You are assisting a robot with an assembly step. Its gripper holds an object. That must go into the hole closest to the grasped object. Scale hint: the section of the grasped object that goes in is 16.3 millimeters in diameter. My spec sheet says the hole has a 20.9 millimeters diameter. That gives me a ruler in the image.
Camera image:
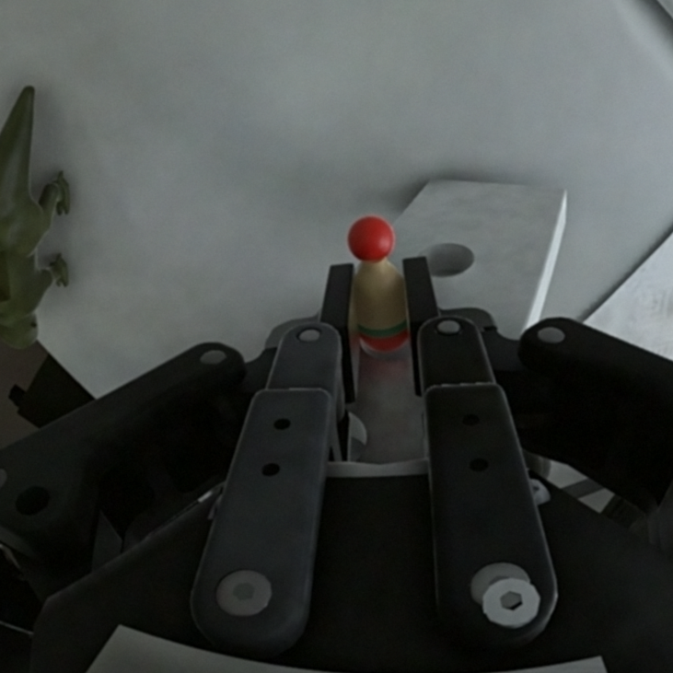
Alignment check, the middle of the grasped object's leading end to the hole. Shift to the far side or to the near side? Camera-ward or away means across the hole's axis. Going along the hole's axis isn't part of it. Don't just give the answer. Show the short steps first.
Leading end at (386, 338), hole at (396, 335)
Gap along the axis ≈ 0.8 mm
Pushed straight in, it lands at (386, 340)
Its miss has a component of 3.7 px to the near side
Scale that way ≈ 2.31 px/mm
Offset = 3.7 / 2.31 = 1.6 mm
Answer: Far side
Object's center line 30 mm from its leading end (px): (372, 252)
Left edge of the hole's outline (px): (360, 340)
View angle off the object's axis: 46 degrees
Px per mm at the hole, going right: 3.5
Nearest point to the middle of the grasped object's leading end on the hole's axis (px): (395, 333)
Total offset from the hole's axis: 3.3 mm
